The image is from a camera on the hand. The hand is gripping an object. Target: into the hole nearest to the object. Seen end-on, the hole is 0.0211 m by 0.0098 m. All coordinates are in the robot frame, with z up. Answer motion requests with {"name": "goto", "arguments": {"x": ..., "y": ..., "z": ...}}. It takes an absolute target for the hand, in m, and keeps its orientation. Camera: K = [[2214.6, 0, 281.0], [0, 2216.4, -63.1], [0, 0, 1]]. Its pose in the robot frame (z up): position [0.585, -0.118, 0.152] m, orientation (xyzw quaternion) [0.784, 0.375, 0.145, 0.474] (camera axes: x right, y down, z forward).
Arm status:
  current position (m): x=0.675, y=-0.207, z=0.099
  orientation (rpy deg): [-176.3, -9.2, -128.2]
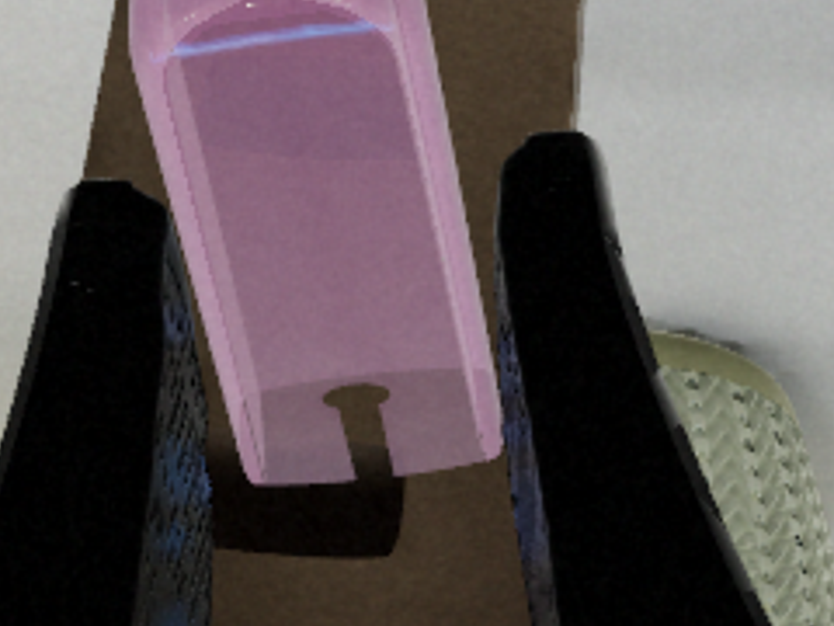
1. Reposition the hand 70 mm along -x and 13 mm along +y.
{"name": "goto", "arguments": {"x": 0.605, "y": -0.194, "z": 0.099}}

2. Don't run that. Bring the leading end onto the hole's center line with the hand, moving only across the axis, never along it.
{"name": "goto", "arguments": {"x": 0.670, "y": -0.214, "z": 0.099}}

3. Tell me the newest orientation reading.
[-176.3, -9.2, -128.2]
